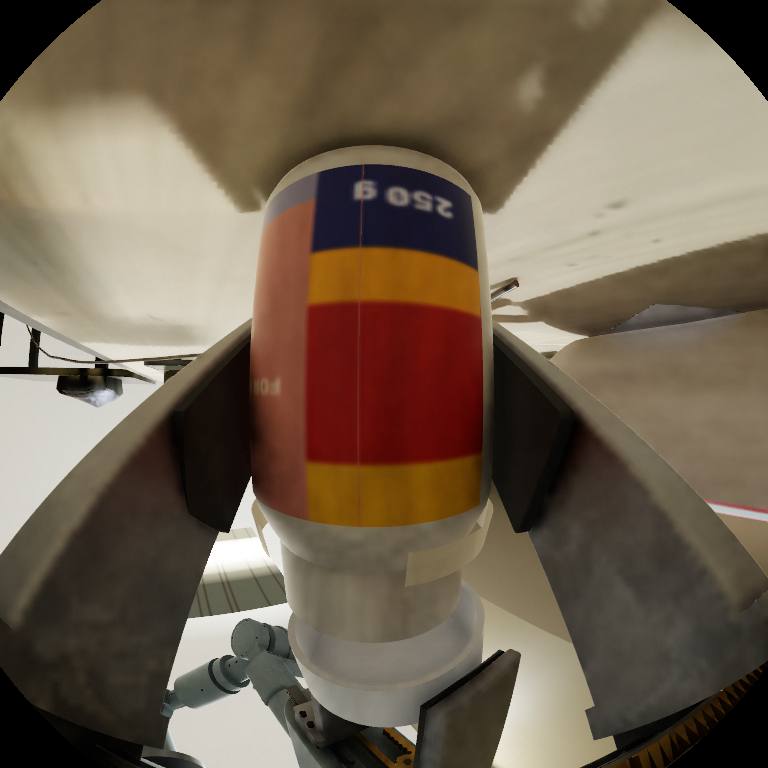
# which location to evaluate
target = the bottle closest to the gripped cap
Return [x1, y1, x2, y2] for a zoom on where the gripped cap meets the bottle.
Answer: [250, 360, 600, 710]
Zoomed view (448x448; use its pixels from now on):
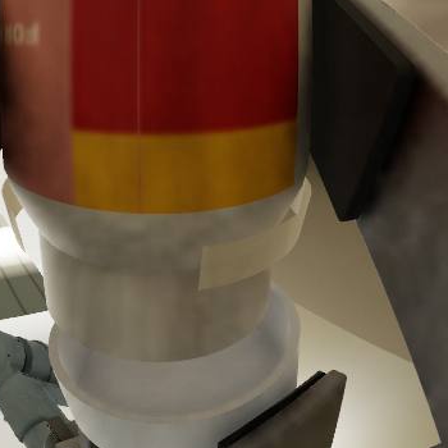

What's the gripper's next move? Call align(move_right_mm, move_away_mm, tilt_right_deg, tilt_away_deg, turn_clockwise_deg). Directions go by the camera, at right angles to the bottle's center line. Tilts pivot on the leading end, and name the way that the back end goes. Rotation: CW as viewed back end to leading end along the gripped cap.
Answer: align(-3.0, 4.2, -7, -5, 0)

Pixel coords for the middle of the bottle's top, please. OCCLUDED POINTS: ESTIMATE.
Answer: (157,291)

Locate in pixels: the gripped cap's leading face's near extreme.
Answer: (176,423)

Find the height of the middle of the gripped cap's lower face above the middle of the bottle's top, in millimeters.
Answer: 6.6 mm

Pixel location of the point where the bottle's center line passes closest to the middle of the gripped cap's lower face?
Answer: (157,315)

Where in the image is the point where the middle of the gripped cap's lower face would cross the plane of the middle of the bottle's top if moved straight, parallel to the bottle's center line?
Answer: (172,302)
